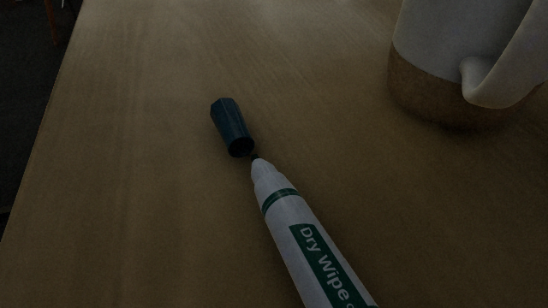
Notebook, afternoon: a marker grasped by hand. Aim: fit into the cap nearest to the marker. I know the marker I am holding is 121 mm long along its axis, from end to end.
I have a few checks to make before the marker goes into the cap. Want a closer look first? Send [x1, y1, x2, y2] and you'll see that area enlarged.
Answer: [200, 110, 300, 210]
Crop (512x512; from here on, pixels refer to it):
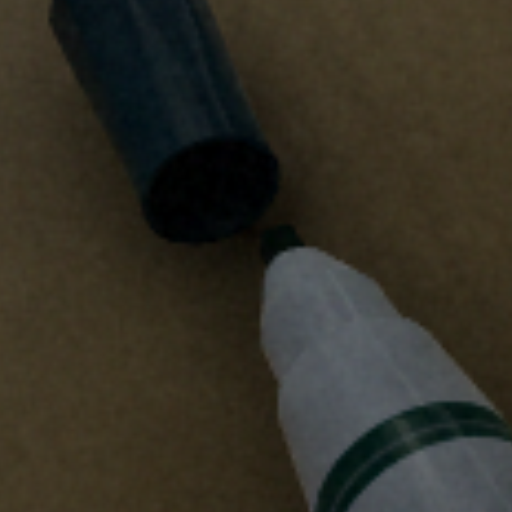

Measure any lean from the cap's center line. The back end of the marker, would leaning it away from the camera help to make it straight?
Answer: Yes

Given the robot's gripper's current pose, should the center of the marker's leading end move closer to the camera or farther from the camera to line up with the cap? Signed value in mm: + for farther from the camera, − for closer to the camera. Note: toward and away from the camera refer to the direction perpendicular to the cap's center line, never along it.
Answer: -3
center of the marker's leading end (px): (272, 239)
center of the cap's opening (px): (212, 191)
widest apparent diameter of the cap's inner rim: 131 px
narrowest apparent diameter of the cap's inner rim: 91 px
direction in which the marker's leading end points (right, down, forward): [-0.36, -0.54, 0.76]
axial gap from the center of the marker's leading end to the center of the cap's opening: 6 mm
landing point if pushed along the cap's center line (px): (251, 196)
